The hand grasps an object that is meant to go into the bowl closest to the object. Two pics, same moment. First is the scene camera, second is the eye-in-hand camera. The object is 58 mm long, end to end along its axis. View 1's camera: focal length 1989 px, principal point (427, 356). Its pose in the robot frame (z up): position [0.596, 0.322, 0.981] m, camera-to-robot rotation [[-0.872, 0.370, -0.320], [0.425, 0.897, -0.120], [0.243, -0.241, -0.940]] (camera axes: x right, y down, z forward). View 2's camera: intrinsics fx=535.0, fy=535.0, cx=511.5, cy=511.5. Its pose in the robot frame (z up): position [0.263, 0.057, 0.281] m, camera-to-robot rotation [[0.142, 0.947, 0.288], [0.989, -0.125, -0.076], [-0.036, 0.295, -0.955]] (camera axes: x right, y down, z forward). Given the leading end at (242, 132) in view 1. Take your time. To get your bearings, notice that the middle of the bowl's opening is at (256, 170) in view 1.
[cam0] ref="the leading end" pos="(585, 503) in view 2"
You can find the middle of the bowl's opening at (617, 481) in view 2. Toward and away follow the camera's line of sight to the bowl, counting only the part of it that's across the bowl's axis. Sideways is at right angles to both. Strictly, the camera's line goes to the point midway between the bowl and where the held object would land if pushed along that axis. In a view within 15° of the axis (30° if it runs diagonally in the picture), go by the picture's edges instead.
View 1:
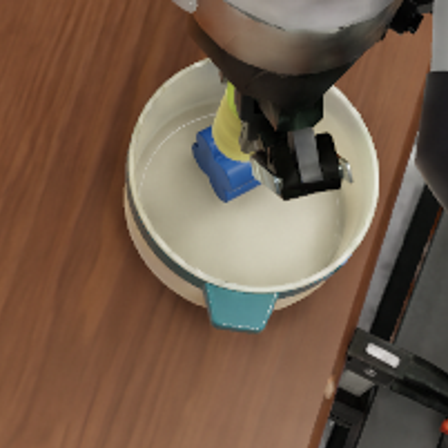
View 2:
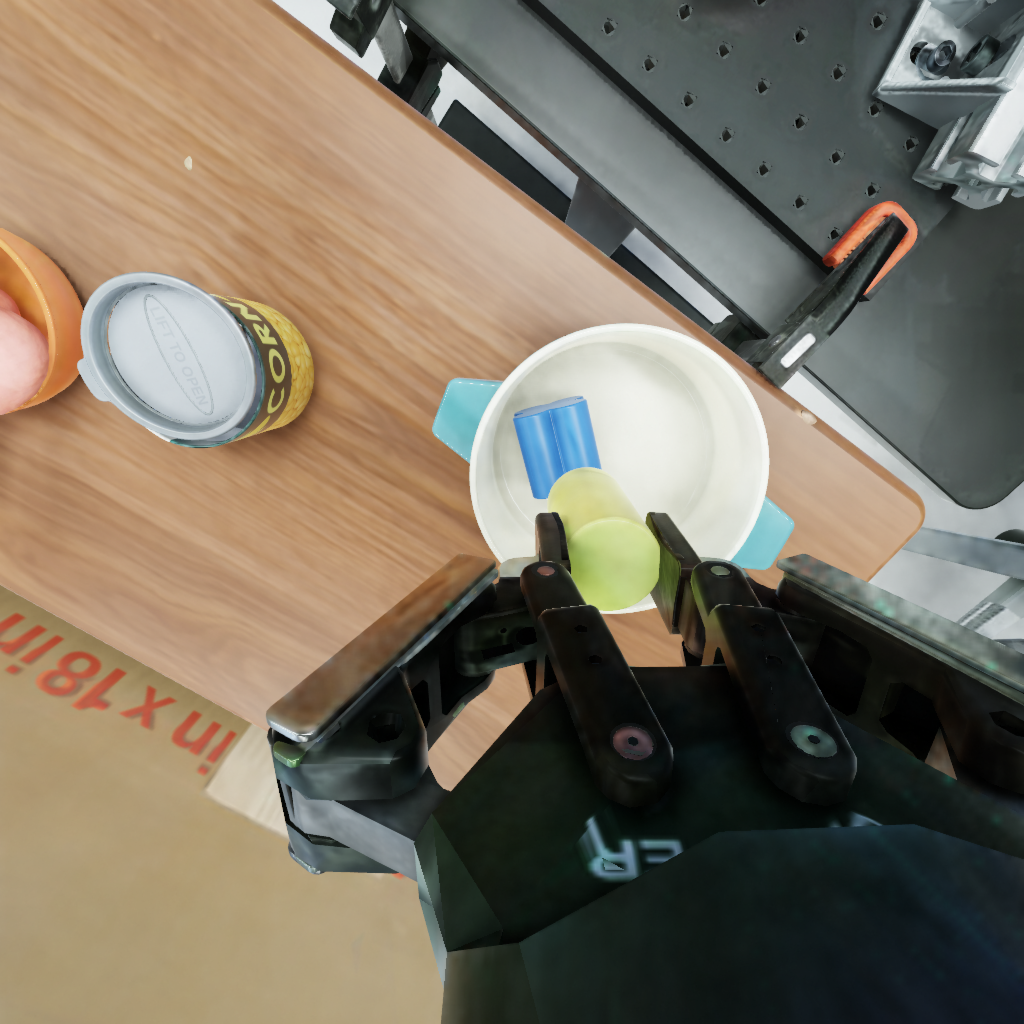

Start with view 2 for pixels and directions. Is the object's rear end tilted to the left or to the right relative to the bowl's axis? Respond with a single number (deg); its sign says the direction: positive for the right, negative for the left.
+1
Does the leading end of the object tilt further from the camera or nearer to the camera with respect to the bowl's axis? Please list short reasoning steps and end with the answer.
If it were straight, the object would be seen about 17° from end-on
It's seen about 20° from end-on
Its rear end leans 20 - 17 = 3° further from the camera, so its leading end points nearer to the camera
Final answer: nearer
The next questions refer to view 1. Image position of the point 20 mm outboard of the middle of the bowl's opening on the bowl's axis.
(262, 156)
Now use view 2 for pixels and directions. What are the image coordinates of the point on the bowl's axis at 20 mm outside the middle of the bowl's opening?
(625, 493)
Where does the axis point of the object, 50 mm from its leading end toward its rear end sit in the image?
(606, 555)
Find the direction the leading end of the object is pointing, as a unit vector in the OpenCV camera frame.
[0.00, -0.33, 0.94]
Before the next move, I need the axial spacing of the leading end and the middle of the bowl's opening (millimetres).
16.8 mm
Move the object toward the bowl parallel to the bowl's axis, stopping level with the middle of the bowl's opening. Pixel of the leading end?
(581, 492)
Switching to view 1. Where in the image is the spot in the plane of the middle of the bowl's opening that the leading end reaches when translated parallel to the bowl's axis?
(237, 144)
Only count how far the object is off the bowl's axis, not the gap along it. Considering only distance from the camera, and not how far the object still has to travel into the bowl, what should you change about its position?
Move it closer to the camera
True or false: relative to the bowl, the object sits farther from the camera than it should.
True
